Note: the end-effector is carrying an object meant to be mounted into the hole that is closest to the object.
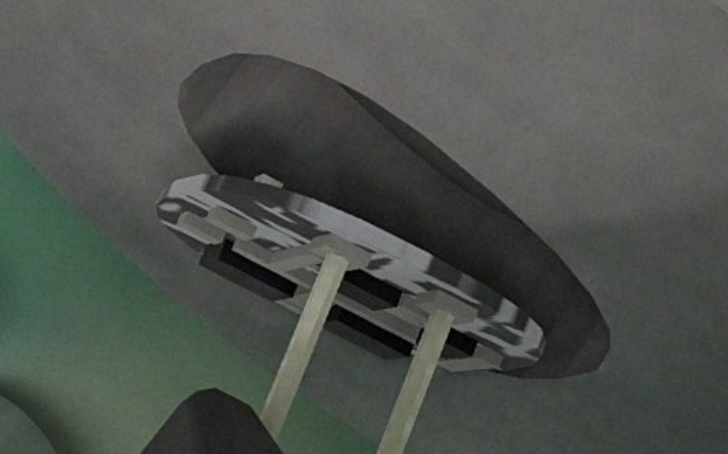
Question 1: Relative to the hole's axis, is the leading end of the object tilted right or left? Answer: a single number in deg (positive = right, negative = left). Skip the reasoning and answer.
-12.4

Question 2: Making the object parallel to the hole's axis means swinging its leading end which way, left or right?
Right

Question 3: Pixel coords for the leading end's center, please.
[357, 250]

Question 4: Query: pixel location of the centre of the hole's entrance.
[385, 225]

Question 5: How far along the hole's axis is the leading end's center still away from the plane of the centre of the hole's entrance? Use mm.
1.8 mm

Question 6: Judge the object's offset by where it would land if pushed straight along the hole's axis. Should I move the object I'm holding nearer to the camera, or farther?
I should move it nearer.

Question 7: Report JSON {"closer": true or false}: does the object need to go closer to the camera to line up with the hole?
{"closer": true}

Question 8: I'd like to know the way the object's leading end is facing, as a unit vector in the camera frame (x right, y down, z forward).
[0.38, -0.87, 0.31]

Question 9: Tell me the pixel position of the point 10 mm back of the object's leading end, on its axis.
[299, 393]

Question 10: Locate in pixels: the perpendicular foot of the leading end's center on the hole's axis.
[369, 247]

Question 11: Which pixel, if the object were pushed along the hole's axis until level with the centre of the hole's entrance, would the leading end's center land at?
[372, 229]

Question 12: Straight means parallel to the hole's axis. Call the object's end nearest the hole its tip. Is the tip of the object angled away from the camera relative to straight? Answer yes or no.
no

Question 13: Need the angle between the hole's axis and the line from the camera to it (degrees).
68.3
